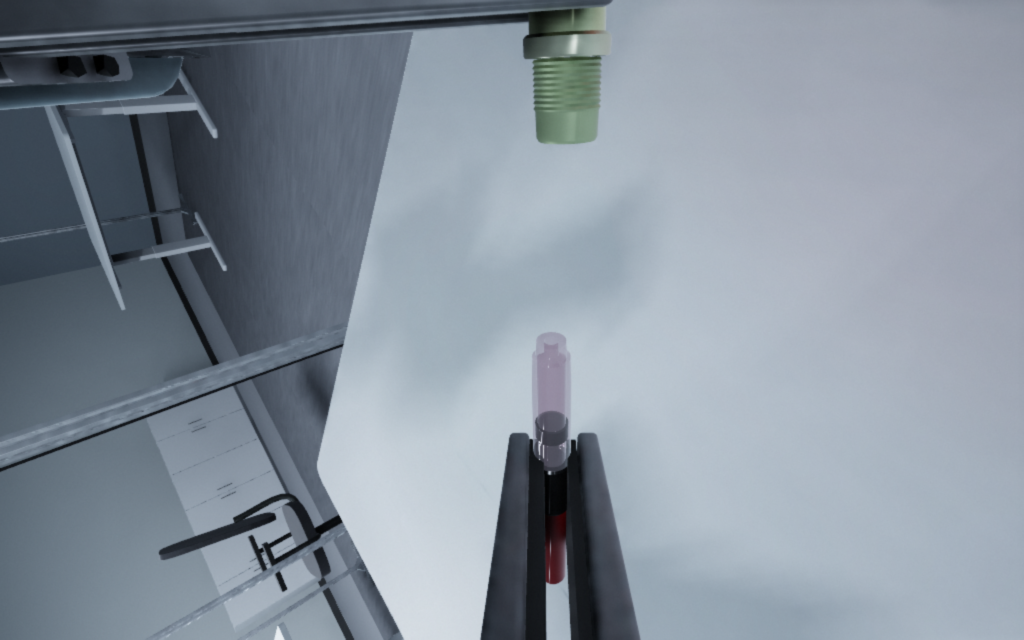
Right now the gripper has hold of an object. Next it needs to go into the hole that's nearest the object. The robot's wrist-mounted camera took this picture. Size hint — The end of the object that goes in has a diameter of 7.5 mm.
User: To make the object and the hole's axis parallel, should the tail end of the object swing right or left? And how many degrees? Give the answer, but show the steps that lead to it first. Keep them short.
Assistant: Leading end at x=551, y=340
50 mm back along its center line: x=552, y=520
If it were straight, that would be at x=553, y=541
The difference has a component of 1.5 px left
At about 4.46 px/mm, that's 1.5 / 4.46 = 0.3 mm
Its tail end leans asin(0.3 / 50) = 0° that way
So: 0 degrees

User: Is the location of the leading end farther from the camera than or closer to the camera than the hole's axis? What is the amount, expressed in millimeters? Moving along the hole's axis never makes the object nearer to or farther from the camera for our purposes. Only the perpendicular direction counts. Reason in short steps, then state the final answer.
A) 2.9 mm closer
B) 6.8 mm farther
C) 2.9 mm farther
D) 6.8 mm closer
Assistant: Leading end at x=551, y=340, hole at x=566, y=140
Gap along the axis ≈ 34.9 mm
Pushed straight in, it lands at x=548, y=135
Its miss has a component of 5.9 px farther from the camera
Scale that way ≈ 0.87 px/mm
Offset = 5.9 / 0.87 = 6.8 mm
So: B

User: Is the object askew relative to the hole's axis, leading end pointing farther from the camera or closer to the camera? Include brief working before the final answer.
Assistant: Leading end at x=551, y=340
50 mm back along its center line: x=552, y=520
If it were straight, that would be at x=553, y=541
The difference has a component of 20.0 px farther from the camera
At about 3.54 px/mm, that's 20.0 / 3.54 = 5.6 mm
Its tail end leans asin(5.6 / 50) = 6° that way, so its leading end points closer to the camera
So: closer

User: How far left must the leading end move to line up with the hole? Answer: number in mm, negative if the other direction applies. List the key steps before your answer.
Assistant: Leading end at x=551, y=340, hole at x=566, y=140
Gap along the axis ≈ 34.9 mm
Pushed straight in, it lands at x=548, y=135
Its miss has a component of 18.3 px left
Scale that way ≈ 6.97 px/mm
Offset = 18.3 / 6.97 = 2.6 mm
So: -2.6
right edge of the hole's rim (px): x=593, y=139
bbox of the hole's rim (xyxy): [541, 137, 593, 144]
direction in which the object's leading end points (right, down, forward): [-0.05, -0.84, -0.53]
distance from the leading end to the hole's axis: 7.2 mm
